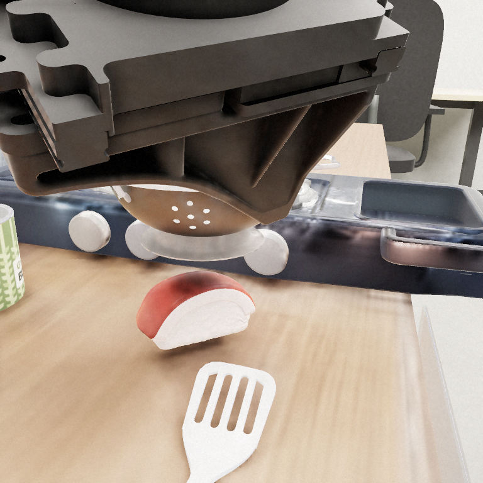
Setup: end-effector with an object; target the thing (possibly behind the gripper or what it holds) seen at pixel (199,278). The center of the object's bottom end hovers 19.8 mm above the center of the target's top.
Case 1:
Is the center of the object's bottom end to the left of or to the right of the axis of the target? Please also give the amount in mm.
2 mm right

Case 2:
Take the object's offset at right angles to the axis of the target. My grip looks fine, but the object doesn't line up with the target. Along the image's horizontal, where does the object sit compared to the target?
To the right of it.

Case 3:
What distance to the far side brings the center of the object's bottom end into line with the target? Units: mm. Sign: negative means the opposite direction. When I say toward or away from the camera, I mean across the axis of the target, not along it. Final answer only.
-4

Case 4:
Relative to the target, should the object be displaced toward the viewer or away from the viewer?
Toward the viewer

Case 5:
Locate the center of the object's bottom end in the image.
(202, 238)

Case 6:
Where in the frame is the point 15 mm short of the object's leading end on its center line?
(202, 209)

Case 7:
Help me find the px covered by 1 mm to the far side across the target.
0.8

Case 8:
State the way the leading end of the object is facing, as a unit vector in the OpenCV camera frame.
[-0.02, 0.94, 0.35]

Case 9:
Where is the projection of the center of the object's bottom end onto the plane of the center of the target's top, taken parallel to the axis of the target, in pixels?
(202, 275)

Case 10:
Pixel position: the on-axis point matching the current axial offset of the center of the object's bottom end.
(198, 241)
